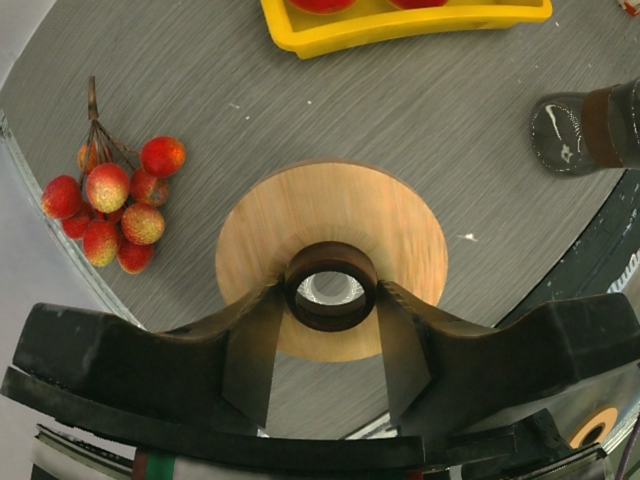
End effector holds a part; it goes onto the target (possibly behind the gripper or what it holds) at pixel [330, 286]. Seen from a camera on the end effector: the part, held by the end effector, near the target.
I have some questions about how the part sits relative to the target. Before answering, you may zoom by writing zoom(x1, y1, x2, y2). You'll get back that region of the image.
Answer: zoom(160, 130, 490, 460)
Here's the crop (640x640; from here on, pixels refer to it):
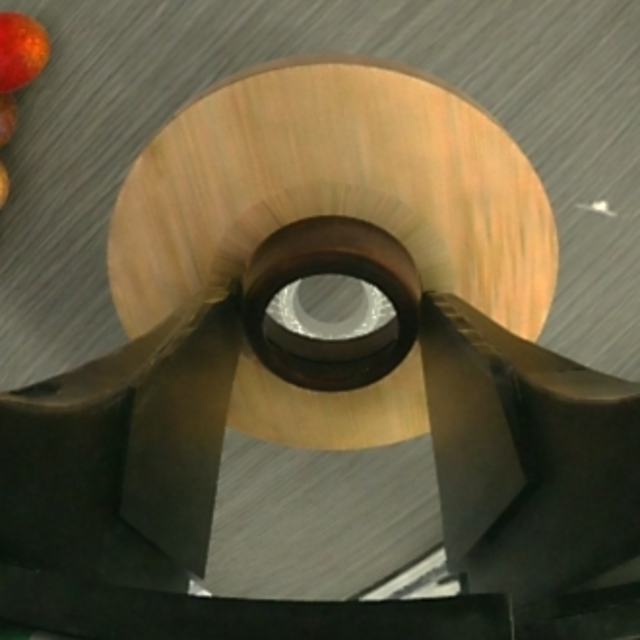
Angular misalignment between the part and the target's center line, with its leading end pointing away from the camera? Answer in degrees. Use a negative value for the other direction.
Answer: -15.0
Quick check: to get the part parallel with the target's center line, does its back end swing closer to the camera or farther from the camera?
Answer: Closer
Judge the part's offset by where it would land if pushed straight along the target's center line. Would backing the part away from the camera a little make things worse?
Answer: No
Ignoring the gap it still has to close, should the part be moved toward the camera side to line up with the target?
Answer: No
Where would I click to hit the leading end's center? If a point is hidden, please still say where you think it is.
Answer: (332, 271)
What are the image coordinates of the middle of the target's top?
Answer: (330, 304)
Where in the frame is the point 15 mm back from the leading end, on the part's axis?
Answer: (331, 302)
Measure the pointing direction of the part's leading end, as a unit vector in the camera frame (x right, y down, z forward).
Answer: [0.05, -0.44, 0.90]
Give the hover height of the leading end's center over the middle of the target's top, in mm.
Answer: 25.3
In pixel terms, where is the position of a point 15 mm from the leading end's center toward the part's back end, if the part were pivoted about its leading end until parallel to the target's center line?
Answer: (331, 288)
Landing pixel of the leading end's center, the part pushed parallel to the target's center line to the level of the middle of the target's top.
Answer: (332, 248)
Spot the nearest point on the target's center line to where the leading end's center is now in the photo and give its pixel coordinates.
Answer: (329, 334)
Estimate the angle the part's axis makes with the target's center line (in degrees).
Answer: 15.0
